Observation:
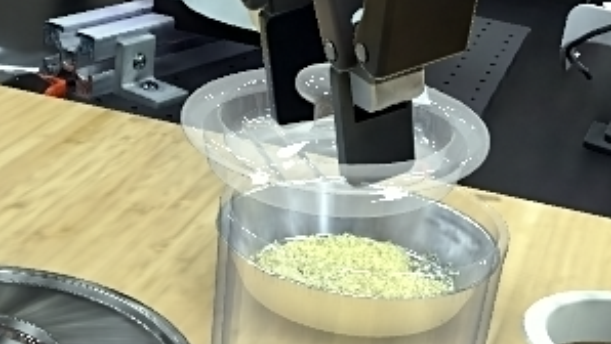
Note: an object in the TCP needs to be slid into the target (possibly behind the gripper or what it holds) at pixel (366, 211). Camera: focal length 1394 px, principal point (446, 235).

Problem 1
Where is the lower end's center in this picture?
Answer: (333, 166)

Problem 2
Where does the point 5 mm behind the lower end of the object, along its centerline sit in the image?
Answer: (335, 150)

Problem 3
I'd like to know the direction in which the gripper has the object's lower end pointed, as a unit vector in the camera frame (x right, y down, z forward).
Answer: [-0.11, 0.89, 0.43]

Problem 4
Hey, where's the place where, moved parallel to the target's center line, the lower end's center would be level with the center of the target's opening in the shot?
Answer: (330, 193)

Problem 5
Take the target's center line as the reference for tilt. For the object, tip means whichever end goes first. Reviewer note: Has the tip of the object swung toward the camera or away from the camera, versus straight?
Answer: The tip has swung 3° away from the camera.

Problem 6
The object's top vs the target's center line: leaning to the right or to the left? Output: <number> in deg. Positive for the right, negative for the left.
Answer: -2

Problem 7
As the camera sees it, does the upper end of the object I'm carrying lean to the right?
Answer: No

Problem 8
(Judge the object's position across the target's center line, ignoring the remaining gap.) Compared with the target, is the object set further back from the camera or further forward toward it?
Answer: Further back

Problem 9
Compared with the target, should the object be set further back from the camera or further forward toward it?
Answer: Further forward
